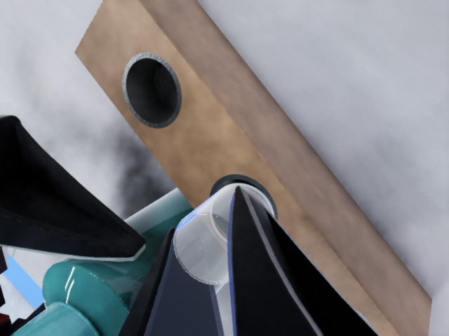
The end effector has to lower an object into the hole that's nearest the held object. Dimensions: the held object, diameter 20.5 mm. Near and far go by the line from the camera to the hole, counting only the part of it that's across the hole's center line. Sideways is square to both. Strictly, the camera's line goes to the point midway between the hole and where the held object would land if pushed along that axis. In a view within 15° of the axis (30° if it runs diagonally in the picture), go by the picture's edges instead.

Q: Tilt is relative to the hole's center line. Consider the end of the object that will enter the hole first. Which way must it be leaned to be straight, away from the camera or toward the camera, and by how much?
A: Toward the camera, 12°
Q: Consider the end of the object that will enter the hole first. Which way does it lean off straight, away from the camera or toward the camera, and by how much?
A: Away from the camera, 12°
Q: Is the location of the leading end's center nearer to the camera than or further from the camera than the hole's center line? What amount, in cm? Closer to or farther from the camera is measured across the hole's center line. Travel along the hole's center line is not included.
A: Nearer, 0.50 cm
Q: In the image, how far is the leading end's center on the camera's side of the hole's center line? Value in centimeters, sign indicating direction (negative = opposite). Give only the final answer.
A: 0.50
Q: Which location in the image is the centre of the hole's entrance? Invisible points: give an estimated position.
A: [241, 210]
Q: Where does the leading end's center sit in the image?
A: [241, 215]
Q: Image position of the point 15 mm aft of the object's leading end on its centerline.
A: [222, 234]
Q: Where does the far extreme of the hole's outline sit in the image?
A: [224, 227]
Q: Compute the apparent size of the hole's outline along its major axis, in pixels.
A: 67 px
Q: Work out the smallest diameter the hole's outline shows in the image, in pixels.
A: 51 px
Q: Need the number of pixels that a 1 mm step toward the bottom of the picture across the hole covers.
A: 3.1
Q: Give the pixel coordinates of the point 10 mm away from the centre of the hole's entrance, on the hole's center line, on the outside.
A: [226, 224]
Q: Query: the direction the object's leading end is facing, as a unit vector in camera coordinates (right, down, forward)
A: [0.37, -0.22, 0.90]
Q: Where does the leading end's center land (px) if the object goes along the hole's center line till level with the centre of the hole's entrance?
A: [253, 204]
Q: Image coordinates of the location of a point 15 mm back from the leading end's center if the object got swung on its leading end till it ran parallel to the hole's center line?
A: [215, 240]
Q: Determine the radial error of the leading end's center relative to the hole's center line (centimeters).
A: 0.52 cm
